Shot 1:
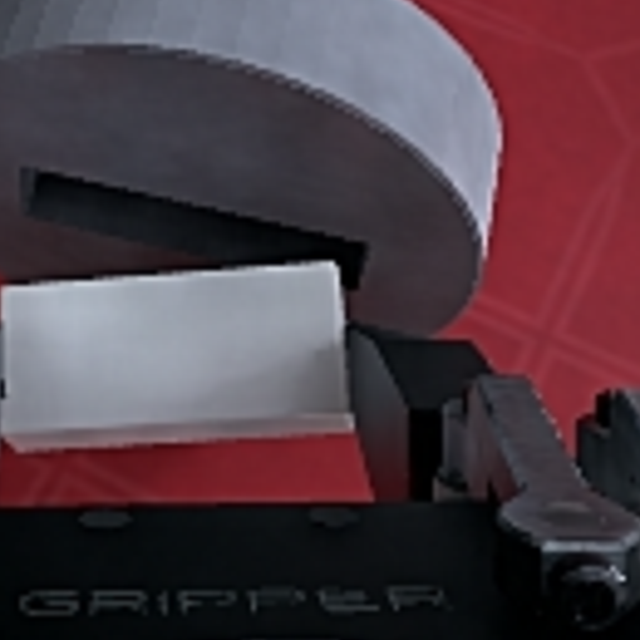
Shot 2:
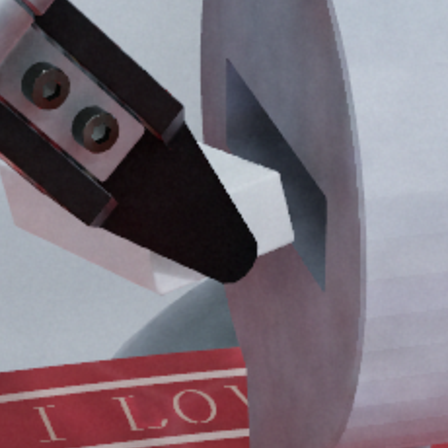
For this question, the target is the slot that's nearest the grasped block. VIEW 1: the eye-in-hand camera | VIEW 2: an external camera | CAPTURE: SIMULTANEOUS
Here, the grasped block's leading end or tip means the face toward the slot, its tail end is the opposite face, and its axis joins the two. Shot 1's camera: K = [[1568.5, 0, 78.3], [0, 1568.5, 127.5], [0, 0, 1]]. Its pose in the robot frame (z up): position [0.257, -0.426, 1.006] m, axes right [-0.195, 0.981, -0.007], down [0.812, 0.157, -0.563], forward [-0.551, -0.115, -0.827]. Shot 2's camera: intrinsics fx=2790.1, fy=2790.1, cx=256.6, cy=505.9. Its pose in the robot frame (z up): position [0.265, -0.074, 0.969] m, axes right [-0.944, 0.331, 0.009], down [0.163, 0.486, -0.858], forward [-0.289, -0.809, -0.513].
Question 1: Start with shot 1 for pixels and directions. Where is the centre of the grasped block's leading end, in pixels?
[170, 285]

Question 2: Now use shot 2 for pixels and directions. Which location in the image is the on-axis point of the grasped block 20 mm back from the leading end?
[89, 221]

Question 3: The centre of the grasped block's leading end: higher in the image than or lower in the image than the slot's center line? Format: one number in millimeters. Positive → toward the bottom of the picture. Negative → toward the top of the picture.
-0.4

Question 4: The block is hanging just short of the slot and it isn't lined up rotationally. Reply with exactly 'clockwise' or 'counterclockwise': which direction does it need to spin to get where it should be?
clockwise

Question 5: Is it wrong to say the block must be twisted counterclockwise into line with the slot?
Yes

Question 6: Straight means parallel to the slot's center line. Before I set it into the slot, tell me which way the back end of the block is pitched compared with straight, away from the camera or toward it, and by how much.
Toward the camera by 10°

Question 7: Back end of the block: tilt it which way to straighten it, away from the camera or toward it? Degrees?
Away from the camera, 10°

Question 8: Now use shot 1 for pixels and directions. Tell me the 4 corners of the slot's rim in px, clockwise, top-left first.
[18, 165], [372, 244], [356, 292], [21, 215]

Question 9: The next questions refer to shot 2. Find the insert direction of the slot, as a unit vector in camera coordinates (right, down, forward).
[0.96, -0.13, 0.24]

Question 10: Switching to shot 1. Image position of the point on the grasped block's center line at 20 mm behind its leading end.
[174, 416]

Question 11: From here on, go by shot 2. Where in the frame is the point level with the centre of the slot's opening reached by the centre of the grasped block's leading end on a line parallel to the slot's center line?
[272, 167]

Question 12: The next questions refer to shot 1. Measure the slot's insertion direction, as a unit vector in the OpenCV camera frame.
[0.26, -0.80, 0.54]

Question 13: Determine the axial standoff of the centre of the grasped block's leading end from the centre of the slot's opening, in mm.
10.2 mm

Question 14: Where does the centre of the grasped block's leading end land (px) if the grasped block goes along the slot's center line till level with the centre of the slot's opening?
[185, 228]

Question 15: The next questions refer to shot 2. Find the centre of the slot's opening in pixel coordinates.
[273, 169]

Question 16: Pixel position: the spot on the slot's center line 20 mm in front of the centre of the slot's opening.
[143, 183]

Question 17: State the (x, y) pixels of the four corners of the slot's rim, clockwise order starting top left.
[226, 56], [327, 198], [324, 294], [225, 144]

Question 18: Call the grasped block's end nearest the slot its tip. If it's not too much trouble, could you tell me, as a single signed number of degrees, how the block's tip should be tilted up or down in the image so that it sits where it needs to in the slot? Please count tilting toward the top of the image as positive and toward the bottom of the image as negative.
-15°

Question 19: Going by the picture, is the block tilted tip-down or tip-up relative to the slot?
tip-up

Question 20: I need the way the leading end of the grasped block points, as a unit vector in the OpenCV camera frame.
[0.85, -0.39, 0.36]

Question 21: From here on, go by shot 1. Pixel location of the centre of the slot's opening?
[189, 229]

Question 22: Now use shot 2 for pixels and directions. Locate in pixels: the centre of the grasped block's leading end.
[206, 174]

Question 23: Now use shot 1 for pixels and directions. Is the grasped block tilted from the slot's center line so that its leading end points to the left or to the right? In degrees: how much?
Left, 16 degrees

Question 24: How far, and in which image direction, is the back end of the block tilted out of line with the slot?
16° to the right
